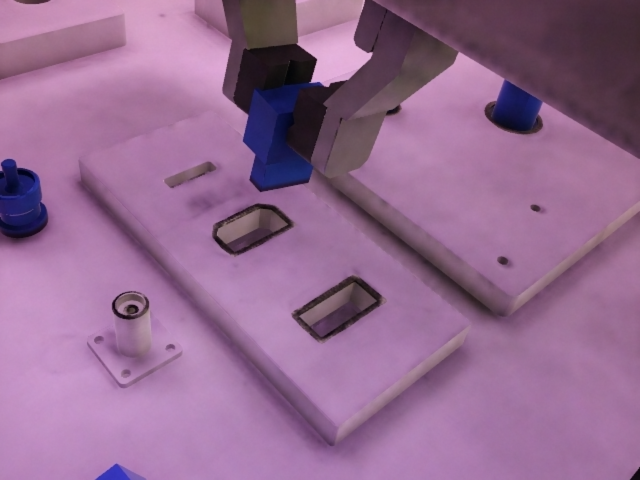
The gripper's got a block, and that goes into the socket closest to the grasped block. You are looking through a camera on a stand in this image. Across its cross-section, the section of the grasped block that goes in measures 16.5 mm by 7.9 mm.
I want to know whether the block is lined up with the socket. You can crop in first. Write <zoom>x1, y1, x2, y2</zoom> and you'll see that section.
<zoom>200, 20, 420, 240</zoom>
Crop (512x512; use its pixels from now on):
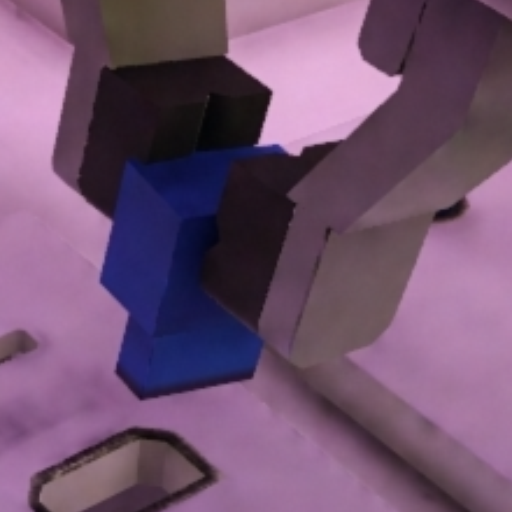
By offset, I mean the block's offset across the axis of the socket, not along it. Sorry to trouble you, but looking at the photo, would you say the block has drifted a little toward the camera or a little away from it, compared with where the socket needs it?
away
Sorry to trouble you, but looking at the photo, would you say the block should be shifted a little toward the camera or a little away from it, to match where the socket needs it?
toward
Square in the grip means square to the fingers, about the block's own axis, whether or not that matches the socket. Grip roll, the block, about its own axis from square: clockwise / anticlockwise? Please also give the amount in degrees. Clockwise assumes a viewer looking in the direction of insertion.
clockwise, 9 degrees
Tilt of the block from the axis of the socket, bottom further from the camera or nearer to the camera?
nearer
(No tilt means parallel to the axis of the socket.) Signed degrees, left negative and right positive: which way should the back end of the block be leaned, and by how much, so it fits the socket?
-8°
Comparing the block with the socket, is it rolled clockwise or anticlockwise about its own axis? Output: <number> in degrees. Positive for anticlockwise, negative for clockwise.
-7
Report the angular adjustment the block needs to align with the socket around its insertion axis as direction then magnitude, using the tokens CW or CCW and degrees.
CCW 7
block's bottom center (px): [180, 371]
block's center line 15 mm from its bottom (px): [209, 264]
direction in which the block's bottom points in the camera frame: [-0.25, 0.75, 0.61]
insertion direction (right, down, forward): [-0.13, 0.71, 0.69]
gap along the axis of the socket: 13 mm
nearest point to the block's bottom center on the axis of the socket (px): [125, 399]
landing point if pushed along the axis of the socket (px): [171, 452]
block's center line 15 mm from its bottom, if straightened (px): [191, 268]
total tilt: 9 degrees
